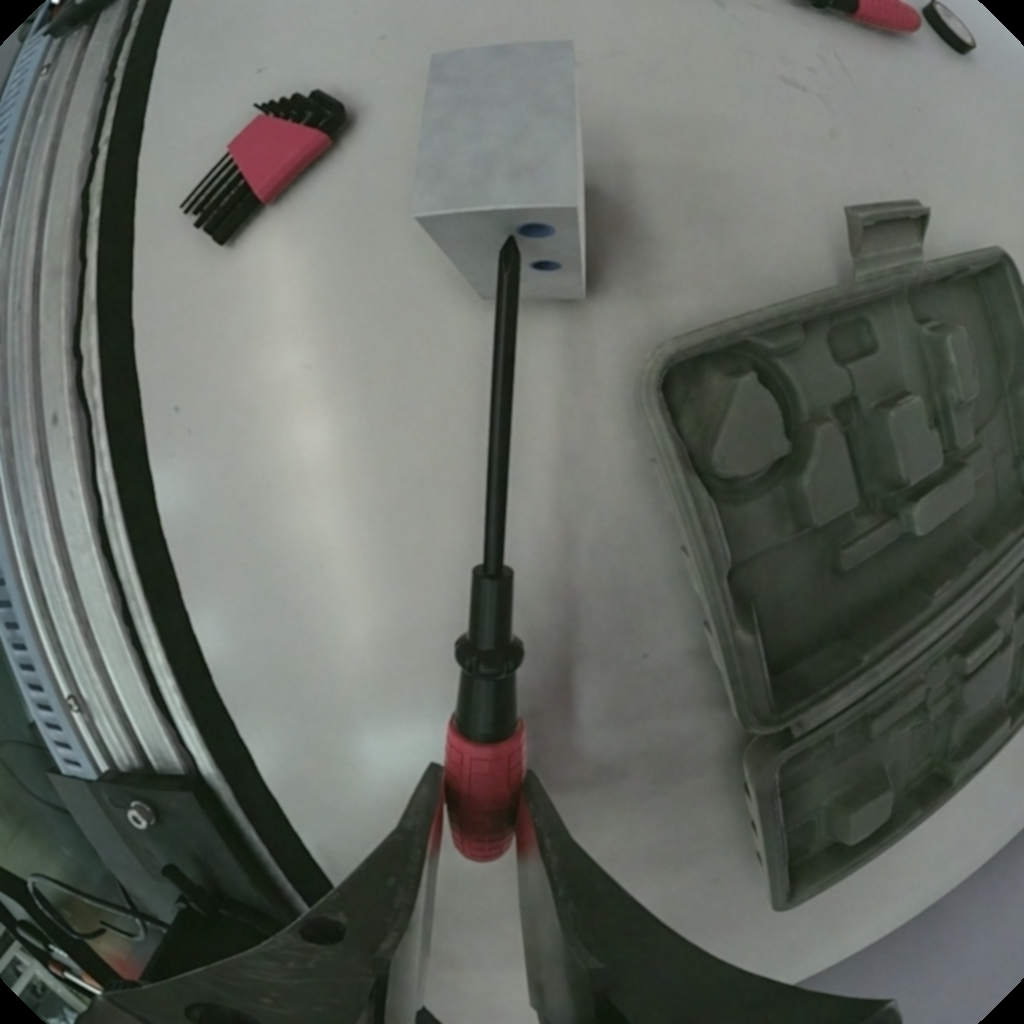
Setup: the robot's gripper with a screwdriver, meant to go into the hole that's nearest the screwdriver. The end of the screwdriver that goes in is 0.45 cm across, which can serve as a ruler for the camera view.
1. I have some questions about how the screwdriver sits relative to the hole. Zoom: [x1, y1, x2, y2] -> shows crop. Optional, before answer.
[440, 180, 600, 340]
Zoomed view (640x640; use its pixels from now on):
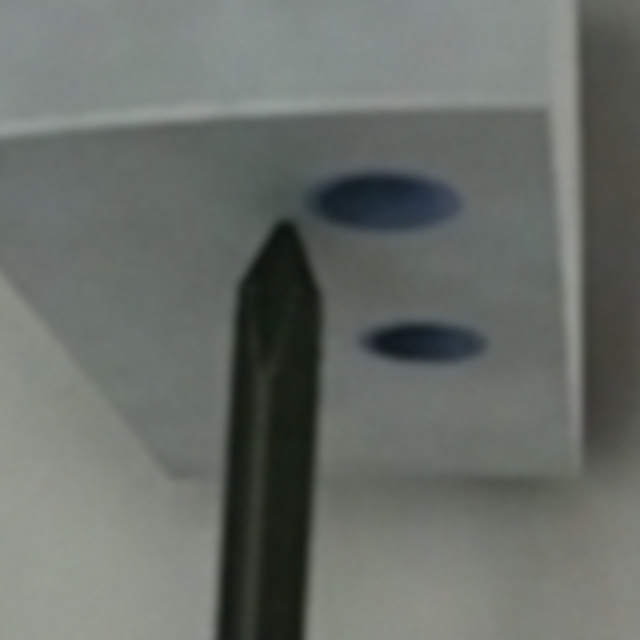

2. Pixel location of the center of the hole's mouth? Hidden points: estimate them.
[382, 202]

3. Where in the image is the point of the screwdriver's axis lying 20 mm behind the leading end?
[261, 626]

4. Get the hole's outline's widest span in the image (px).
129 px

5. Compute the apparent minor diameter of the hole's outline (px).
52 px

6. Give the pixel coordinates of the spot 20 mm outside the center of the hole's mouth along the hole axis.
[373, 607]

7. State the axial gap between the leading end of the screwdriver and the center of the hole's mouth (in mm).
0.2 mm

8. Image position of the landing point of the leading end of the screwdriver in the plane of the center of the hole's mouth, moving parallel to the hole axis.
[285, 217]

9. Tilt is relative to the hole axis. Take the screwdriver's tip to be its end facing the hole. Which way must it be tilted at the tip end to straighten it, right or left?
left

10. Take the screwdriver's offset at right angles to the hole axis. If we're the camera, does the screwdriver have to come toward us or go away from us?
toward us

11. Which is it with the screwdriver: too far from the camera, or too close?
Too far from the camera, 2.1 mm.

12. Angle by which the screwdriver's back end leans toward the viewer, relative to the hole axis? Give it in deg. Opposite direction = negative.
-8
